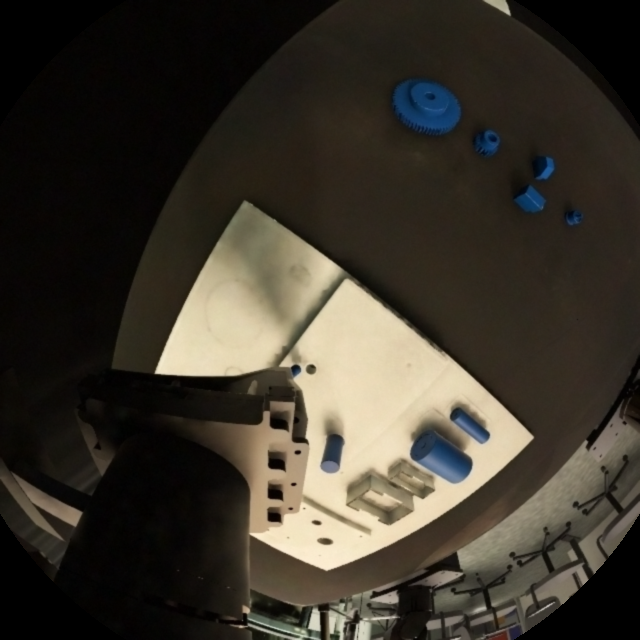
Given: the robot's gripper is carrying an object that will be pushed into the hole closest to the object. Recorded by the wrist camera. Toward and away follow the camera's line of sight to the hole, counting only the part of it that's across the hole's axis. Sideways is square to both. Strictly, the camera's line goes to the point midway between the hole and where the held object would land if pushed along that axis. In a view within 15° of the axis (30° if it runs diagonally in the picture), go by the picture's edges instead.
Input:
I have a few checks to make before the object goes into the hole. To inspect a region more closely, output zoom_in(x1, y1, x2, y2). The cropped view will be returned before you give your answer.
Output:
zoom_in(240, 320, 340, 420)
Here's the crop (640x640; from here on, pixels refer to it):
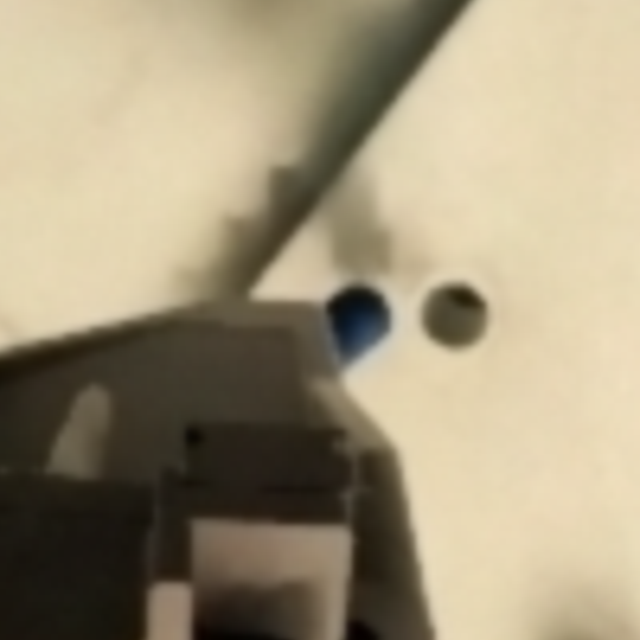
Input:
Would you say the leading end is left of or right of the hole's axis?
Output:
Left
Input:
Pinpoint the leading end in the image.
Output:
[362, 313]
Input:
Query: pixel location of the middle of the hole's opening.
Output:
[454, 316]
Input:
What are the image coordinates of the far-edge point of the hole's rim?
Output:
[437, 343]
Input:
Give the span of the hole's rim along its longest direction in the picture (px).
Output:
71
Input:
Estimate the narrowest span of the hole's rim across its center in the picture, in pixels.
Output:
64
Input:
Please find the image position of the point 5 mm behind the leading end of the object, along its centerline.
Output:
[346, 327]
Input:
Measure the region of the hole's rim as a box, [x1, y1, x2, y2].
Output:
[419, 283, 488, 349]
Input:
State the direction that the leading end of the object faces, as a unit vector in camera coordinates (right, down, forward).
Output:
[0.32, -0.17, 0.93]
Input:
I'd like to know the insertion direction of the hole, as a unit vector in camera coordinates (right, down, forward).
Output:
[0.16, -0.19, 0.97]
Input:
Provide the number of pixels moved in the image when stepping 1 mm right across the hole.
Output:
7.9
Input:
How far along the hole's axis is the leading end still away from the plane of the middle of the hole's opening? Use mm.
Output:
6.7 mm
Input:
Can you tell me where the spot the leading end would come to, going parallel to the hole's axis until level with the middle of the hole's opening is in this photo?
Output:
[375, 294]
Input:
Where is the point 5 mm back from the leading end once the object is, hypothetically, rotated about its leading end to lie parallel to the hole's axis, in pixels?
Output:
[352, 328]
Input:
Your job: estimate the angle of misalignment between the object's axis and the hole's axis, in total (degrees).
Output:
9
